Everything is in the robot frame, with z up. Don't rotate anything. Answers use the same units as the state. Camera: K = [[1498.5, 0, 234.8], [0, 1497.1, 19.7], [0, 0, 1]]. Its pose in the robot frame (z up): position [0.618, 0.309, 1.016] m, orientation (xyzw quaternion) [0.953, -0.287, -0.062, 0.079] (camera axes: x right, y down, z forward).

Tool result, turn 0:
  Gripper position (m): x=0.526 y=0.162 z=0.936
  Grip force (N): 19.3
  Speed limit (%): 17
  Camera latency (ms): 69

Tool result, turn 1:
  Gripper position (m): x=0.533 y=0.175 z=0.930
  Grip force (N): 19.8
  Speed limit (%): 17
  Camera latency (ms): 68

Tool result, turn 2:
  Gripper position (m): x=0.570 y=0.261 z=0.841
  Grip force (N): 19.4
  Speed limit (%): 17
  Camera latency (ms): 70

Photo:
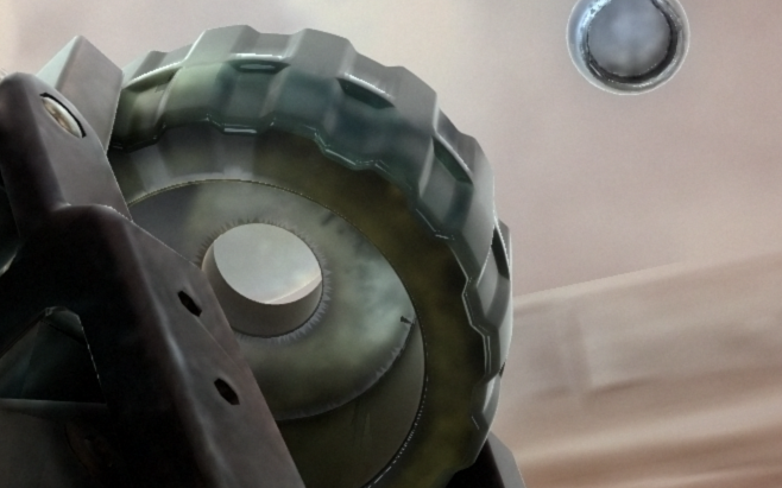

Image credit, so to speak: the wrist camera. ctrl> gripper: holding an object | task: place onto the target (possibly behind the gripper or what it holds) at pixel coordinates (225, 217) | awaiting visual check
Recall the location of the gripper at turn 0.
x=0.526 y=0.162 z=0.936

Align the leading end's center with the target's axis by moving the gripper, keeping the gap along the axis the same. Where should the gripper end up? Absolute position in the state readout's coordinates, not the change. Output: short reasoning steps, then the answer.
Now at x=0.570 y=0.261 z=0.841
Move by x=-0.004 y=0.005 z=0.000
x: 0.570 - 0.004 = 0.566
y: 0.261 + 0.005 = 0.266
z: 0.841 + 0.000 = 0.841
=> x=0.566 y=0.266 z=0.841

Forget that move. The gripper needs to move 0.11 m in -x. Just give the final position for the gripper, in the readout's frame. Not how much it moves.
x=0.460 y=0.261 z=0.841
